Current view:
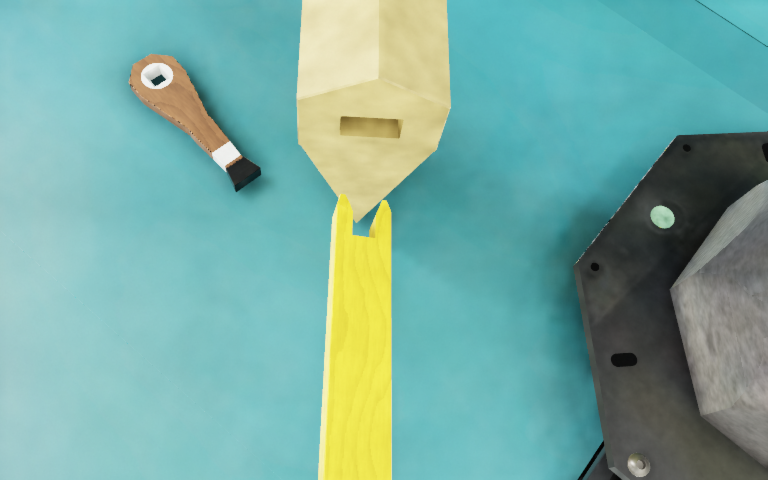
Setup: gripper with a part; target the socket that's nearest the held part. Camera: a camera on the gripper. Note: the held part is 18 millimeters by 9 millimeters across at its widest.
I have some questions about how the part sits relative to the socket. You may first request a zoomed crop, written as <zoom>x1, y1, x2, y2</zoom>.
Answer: <zoom>130, 0, 540, 410</zoom>
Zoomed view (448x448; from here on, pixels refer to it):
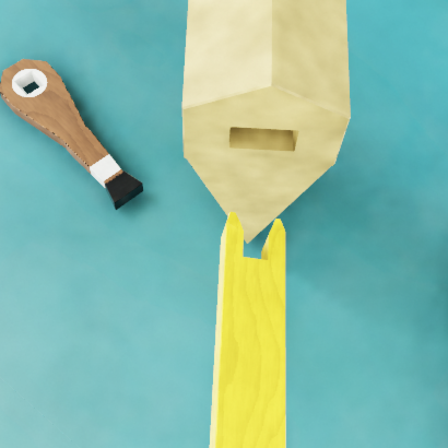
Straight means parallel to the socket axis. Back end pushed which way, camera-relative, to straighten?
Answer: Away from the camera.
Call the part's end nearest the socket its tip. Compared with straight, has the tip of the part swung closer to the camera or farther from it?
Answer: farther
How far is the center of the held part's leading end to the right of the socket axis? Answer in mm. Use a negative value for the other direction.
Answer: -2.7
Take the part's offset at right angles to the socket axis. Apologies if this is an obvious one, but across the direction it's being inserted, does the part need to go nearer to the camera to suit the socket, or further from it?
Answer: further
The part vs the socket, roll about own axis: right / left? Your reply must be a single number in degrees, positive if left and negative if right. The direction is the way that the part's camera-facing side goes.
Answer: -8.5
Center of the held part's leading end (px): (253, 221)
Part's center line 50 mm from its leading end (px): (249, 371)
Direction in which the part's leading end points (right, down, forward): [0.00, -0.84, 0.55]
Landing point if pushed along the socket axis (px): (254, 135)
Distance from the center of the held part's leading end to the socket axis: 3.6 mm
